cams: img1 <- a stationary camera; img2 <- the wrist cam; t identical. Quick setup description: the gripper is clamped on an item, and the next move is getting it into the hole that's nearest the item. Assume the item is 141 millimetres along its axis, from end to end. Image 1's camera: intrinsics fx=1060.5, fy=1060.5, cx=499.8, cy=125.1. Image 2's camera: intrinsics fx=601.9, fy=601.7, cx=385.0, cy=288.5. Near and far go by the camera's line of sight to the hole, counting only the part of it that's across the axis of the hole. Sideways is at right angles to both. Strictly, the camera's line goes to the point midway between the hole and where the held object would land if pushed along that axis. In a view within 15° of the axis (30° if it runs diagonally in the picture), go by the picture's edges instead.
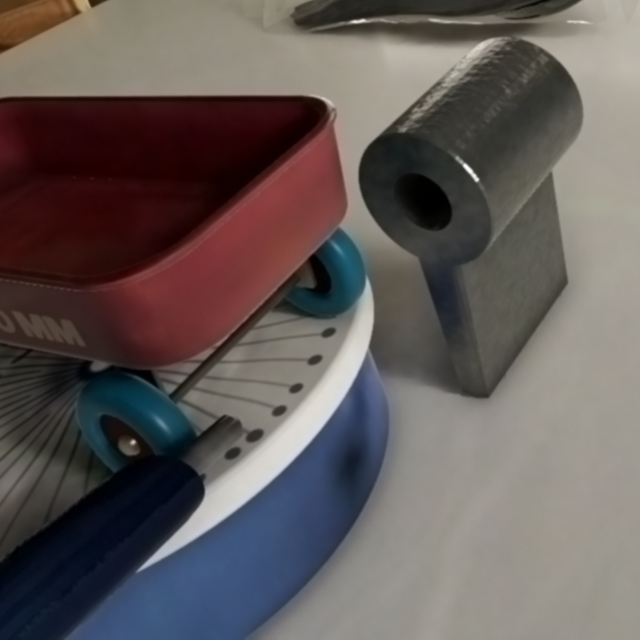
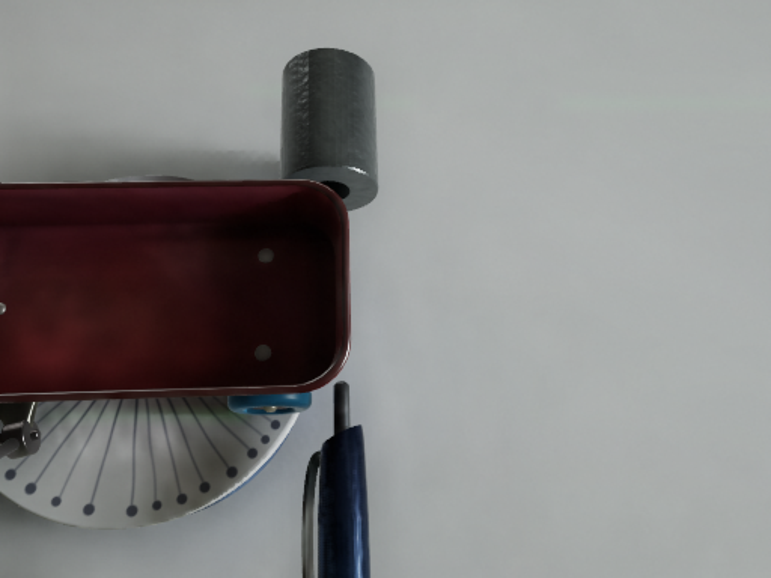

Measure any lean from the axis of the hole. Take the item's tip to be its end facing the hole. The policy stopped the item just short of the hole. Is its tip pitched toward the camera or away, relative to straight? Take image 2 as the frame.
Its tip is pitched away from the camera.
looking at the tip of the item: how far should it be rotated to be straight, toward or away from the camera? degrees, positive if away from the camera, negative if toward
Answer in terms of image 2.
-8.0°
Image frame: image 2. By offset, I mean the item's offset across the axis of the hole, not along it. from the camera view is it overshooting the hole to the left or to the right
to the right
